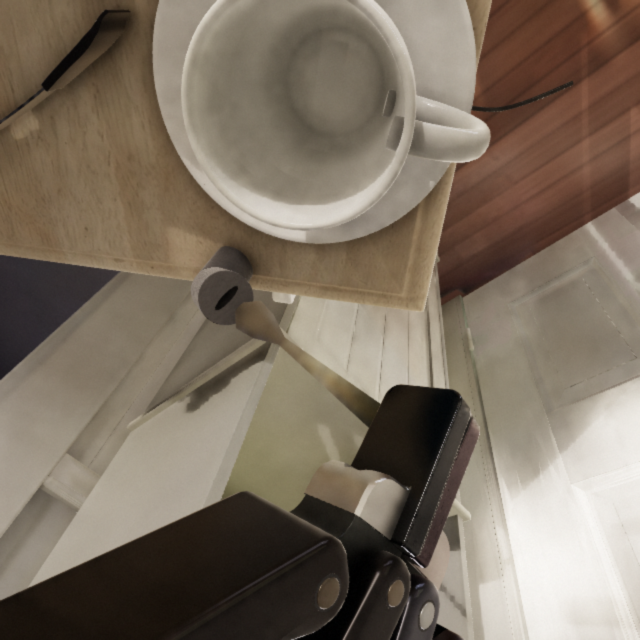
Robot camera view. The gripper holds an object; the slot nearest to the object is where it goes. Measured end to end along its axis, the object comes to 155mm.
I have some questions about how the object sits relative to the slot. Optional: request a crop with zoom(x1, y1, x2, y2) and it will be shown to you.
zoom(190, 250, 290, 350)
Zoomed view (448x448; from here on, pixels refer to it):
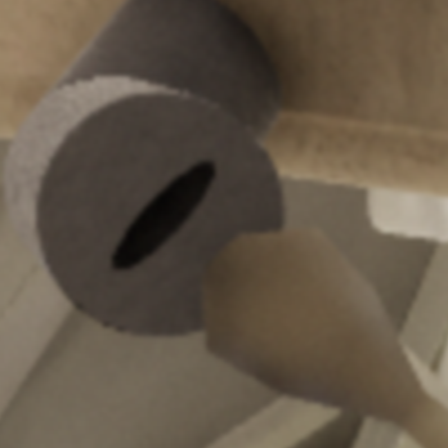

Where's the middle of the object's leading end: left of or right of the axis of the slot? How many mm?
right, 1.2 mm

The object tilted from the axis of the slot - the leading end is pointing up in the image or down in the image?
up

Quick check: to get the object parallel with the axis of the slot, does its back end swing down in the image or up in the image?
up

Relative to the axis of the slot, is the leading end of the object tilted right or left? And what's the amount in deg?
left, 5 degrees
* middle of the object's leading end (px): (222, 257)
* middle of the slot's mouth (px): (163, 216)
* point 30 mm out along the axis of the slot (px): (203, 242)
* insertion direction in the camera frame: [-0.35, -0.15, 0.92]
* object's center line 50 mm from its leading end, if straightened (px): (320, 322)
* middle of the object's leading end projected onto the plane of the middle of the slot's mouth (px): (172, 224)
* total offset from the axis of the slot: 1.7 mm
